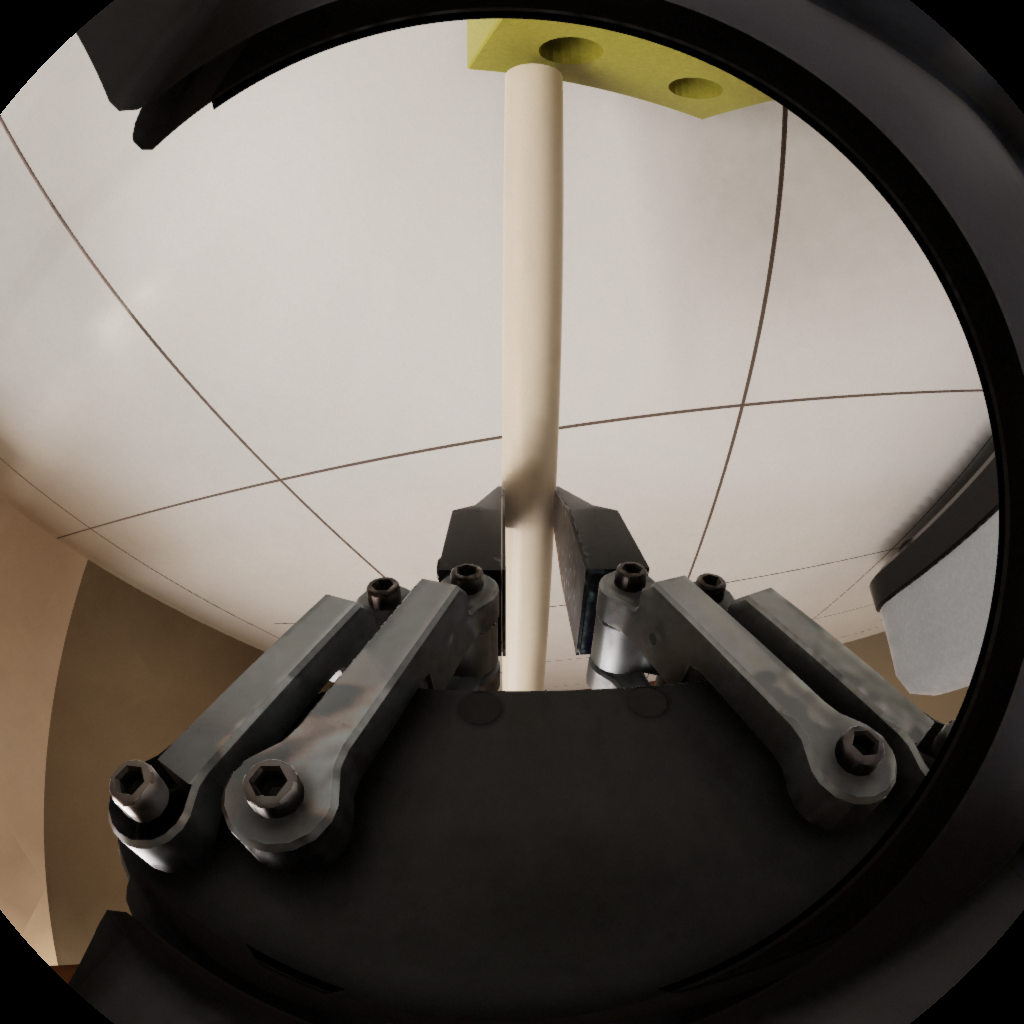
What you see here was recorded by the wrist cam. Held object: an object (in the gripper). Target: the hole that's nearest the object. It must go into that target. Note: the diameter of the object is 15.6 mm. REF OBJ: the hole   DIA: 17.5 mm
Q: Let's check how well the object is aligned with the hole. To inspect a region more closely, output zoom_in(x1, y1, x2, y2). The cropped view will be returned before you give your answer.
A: zoom_in(380, 0, 630, 250)
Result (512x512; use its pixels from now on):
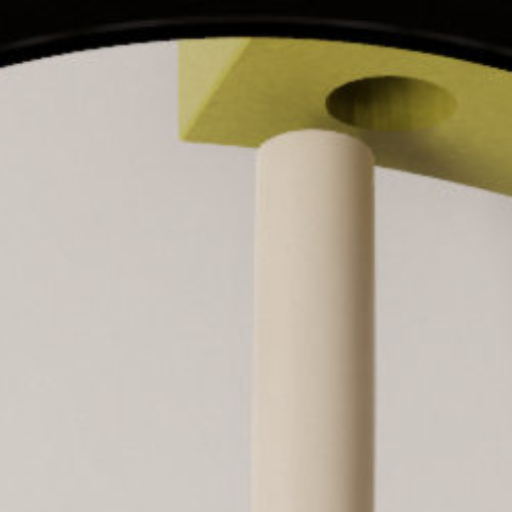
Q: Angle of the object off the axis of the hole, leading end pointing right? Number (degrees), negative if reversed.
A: 1.1
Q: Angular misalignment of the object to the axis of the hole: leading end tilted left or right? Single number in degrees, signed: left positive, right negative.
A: -1.1
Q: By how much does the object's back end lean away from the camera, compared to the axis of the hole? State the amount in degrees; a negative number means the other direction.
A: -5.6
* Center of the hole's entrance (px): [391, 105]
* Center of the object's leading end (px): [314, 157]
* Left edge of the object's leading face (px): [255, 159]
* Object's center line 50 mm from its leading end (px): [313, 474]
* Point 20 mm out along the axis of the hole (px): [396, 220]
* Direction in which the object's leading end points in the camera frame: [0.01, -0.92, -0.40]
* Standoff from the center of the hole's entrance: 8.6 mm
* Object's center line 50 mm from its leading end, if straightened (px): [322, 480]
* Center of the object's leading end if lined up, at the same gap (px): [393, 153]
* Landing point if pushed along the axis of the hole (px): [313, 110]
